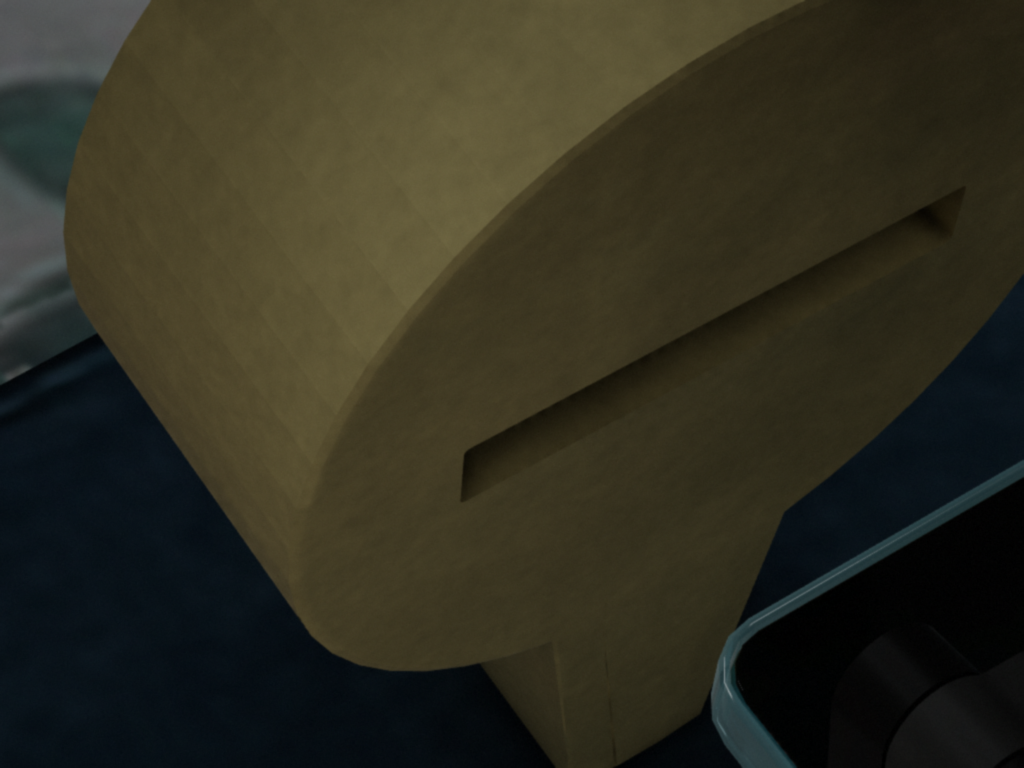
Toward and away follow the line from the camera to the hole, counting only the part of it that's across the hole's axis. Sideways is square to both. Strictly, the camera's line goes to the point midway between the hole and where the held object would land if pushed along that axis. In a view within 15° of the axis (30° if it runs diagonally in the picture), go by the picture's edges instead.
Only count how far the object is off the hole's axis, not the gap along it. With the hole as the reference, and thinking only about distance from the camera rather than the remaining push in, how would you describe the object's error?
Further from the camera than the target
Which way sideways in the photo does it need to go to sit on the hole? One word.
left
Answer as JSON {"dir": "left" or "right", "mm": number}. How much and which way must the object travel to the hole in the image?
{"dir": "left", "mm": 5}
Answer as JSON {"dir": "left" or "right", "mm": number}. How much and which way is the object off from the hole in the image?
{"dir": "right", "mm": 5}
